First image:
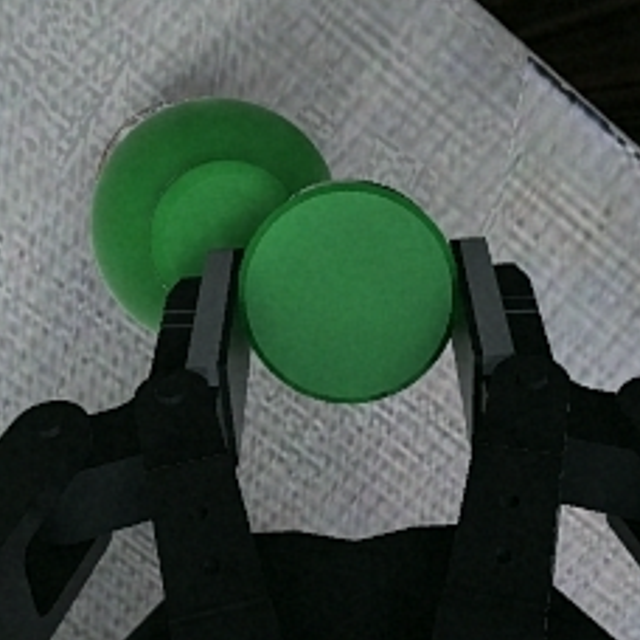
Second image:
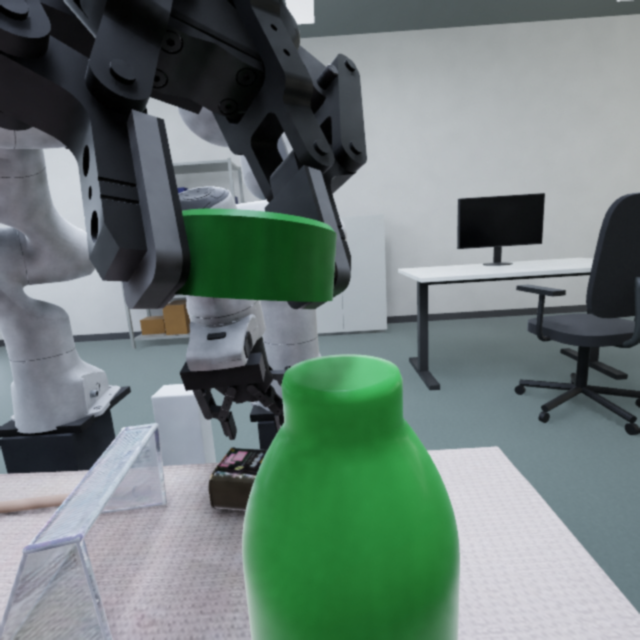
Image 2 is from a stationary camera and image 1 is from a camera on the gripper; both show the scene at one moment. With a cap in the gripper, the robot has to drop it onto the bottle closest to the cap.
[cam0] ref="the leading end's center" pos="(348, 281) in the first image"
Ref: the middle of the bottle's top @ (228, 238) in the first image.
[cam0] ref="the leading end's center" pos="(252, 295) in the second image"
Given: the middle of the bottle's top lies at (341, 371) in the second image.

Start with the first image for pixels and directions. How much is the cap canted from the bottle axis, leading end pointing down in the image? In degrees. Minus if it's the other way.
-1
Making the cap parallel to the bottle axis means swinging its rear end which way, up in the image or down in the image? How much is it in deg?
Up, 1°
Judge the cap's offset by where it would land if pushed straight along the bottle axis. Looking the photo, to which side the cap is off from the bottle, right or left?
Right
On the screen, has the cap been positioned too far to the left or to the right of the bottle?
It has been positioned too far to the right.
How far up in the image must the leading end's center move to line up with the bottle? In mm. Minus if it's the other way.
6.6
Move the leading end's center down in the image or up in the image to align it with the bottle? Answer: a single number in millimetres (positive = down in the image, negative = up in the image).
-6.6
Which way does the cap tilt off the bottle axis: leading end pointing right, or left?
Right
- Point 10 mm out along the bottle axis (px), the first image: (230, 242)
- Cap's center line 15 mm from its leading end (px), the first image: (348, 293)
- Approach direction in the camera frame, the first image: [-0.14, -0.04, 0.99]
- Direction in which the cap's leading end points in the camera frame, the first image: [0.02, -0.05, 1.00]
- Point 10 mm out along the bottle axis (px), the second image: (339, 337)
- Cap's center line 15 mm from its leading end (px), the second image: (254, 234)
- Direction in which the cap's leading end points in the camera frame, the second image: [-0.06, 0.99, 0.10]
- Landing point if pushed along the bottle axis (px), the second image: (261, 387)
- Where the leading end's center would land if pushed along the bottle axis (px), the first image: (329, 267)
